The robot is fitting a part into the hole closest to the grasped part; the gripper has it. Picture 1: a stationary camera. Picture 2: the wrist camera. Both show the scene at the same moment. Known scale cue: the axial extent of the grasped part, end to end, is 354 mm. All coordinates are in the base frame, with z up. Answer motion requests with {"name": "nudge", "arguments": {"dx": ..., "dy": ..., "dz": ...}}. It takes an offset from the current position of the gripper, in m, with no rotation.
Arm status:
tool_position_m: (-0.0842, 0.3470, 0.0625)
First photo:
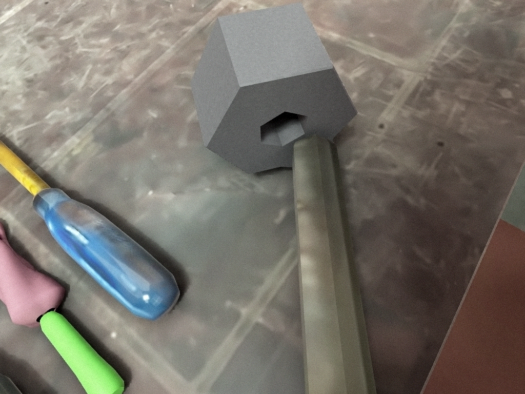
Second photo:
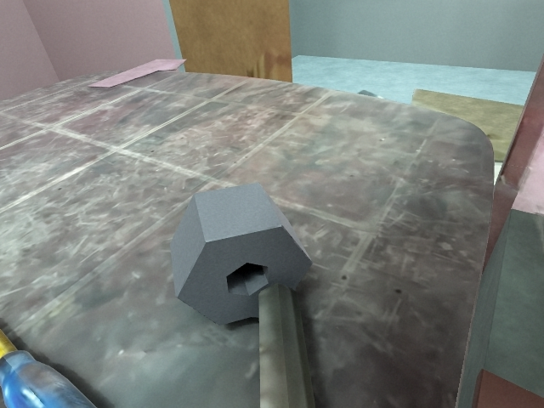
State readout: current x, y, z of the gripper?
(-0.0842, 0.3470, 0.0625)
